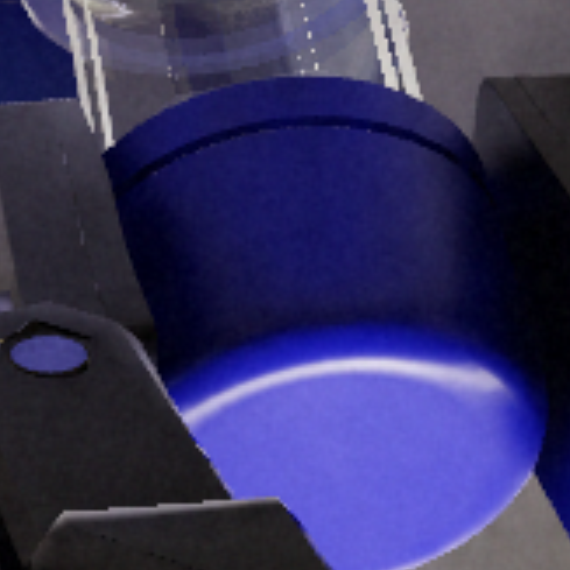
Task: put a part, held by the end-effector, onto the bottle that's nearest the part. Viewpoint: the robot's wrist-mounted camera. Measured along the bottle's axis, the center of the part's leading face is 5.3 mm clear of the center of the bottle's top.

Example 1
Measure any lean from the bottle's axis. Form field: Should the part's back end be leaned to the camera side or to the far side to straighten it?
The back end should be leaned 10.4° to the far side.
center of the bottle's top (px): (260, 173)
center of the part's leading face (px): (272, 232)
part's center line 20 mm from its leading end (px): (320, 448)
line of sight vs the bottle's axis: 57.3 degrees
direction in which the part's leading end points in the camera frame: [-0.05, -0.71, 0.70]
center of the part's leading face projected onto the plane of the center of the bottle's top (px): (260, 172)
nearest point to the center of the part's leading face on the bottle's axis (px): (273, 233)
